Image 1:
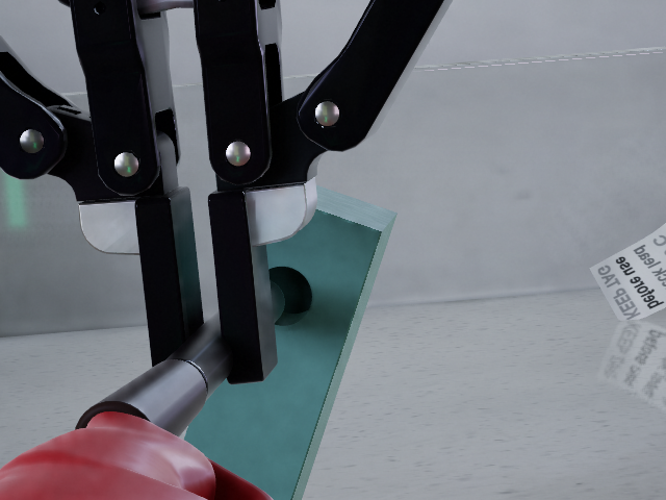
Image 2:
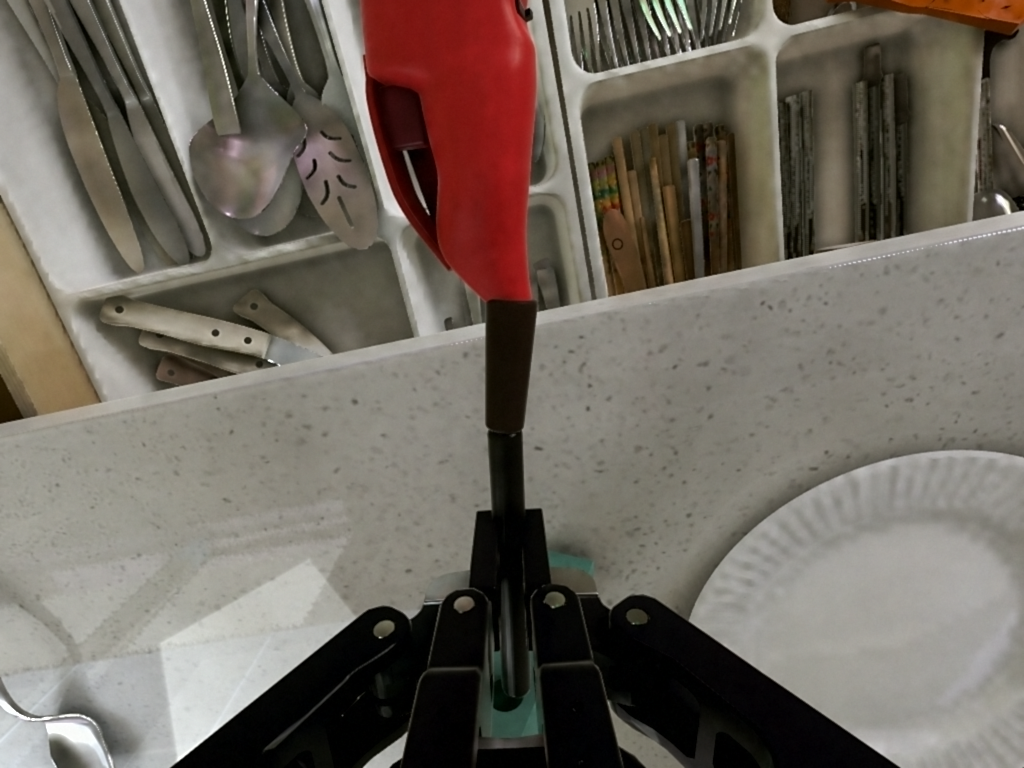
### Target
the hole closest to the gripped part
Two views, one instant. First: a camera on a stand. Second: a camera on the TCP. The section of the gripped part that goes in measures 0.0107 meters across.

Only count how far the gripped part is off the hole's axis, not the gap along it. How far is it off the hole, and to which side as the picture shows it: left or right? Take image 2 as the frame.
4 mm to the right
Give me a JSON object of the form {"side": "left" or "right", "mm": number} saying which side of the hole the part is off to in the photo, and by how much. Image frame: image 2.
{"side": "right", "mm": 4}
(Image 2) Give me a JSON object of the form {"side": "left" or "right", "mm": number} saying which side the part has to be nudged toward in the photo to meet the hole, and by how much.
{"side": "left", "mm": 4}
